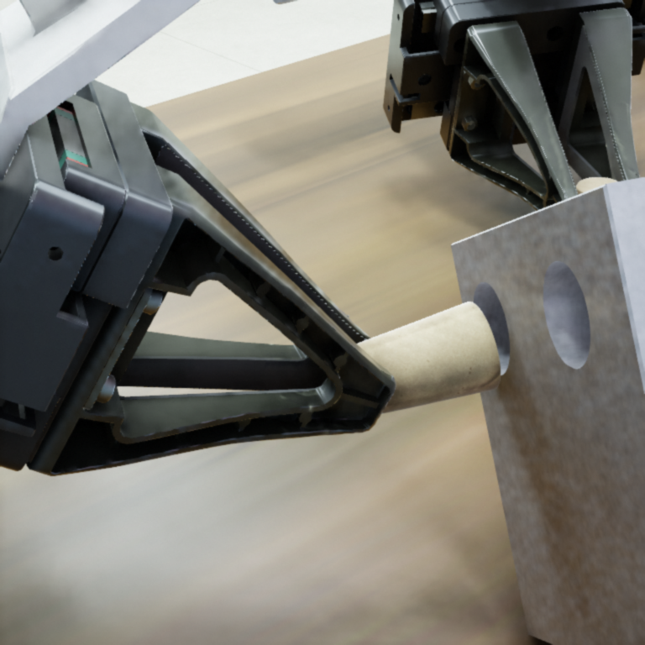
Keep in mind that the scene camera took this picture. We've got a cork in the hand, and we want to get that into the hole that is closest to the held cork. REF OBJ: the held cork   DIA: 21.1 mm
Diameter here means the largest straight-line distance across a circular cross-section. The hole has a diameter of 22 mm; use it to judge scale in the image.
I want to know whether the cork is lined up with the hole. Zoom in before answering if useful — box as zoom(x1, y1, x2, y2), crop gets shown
zoom(320, 240, 560, 480)
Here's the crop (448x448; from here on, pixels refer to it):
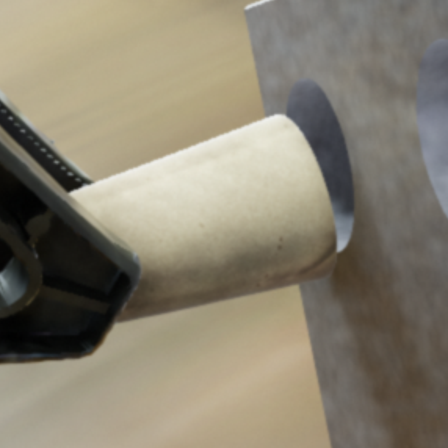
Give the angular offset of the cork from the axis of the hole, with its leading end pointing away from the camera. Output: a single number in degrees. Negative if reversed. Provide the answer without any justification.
-2
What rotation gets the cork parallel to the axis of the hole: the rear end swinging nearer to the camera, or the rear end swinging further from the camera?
nearer
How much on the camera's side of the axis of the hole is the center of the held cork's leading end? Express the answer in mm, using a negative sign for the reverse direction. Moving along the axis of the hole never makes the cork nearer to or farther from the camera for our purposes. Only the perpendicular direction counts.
+1.9
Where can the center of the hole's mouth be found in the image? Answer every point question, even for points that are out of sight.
(318, 165)
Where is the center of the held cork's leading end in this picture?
(302, 195)
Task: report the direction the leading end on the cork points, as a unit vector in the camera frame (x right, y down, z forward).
[0.94, -0.27, 0.20]
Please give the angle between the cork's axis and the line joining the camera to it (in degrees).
73°
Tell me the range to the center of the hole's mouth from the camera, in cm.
33.4 cm
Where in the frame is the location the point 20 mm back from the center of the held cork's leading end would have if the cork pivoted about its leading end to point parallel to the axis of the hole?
(149, 226)
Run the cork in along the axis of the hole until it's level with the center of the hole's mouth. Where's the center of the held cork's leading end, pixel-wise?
(329, 190)
